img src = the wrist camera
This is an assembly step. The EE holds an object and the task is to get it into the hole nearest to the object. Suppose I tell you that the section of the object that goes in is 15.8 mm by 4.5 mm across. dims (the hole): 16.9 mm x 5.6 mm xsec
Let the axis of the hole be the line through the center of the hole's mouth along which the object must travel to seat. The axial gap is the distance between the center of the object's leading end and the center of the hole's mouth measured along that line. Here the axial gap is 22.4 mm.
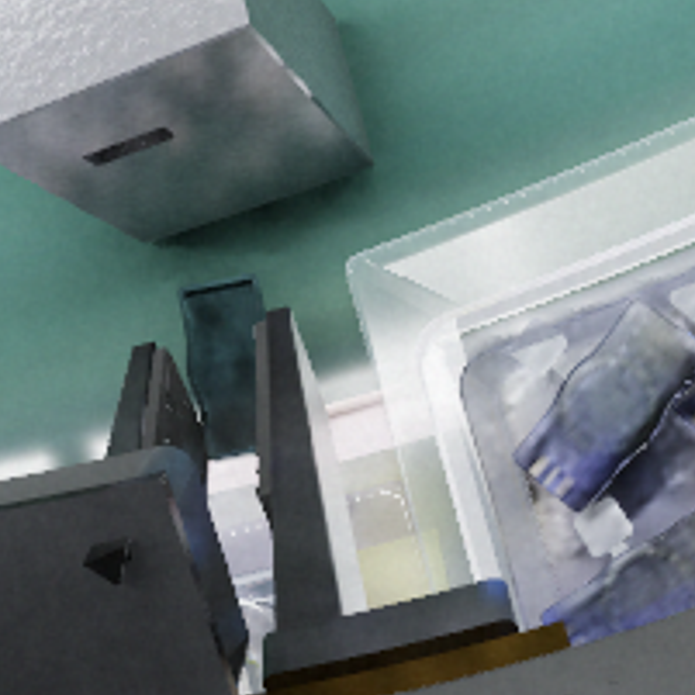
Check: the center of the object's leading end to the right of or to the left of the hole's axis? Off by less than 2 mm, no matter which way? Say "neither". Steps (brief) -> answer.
Leading end at [217, 283], hole at [129, 147]
Gap along the axis ≈ 22.4 mm
Pushed straight in, it lands at [197, 176]
Its miss has a component of 62.0 px to the right
Scale that way ≈ 5.36 px/mm
Offset = 62.0 / 5.36 = 11.6 mm
Answer: Right
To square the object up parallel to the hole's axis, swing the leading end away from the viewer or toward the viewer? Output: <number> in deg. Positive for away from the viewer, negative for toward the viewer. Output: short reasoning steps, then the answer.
If it were straight, the object would be seen about 72° from end-on
It's seen about 71° from end-on
Its rear end leans 72 - 71 = 1° toward the viewer, so its leading end points away from the viewer
Answer: -1
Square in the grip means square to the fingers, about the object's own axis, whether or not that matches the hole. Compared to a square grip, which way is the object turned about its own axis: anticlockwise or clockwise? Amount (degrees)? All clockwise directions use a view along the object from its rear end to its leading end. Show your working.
Across its leading end, its midline runs from [177, 291] to [257, 276]
Square in the fingers, that would run from [179, 294] to [256, 273]
So it's rolled about 13° clockwise
Answer: 13° clockwise
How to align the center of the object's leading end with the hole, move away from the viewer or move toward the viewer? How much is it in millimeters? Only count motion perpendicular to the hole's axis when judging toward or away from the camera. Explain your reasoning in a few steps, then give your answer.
Leading end at [217, 283], hole at [129, 147]
Gap along the axis ≈ 22.4 mm
Pushed straight in, it lands at [197, 176]
Its miss has a component of 40.1 px away from the viewer
Scale that way ≈ 2.25 px/mm
Offset = 40.1 / 2.25 = 17.8 mm
Answer: 17.8 mm toward
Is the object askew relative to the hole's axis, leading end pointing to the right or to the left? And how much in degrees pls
1° left
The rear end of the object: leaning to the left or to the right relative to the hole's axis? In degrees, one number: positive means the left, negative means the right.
-1
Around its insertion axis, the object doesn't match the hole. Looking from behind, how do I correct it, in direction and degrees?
Counter-clockwise by 22°
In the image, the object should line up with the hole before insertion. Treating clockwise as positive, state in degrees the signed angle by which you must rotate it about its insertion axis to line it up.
-22°
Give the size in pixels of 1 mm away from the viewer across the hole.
2.5
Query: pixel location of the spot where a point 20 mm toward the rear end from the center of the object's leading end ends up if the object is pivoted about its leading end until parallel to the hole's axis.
[236, 386]
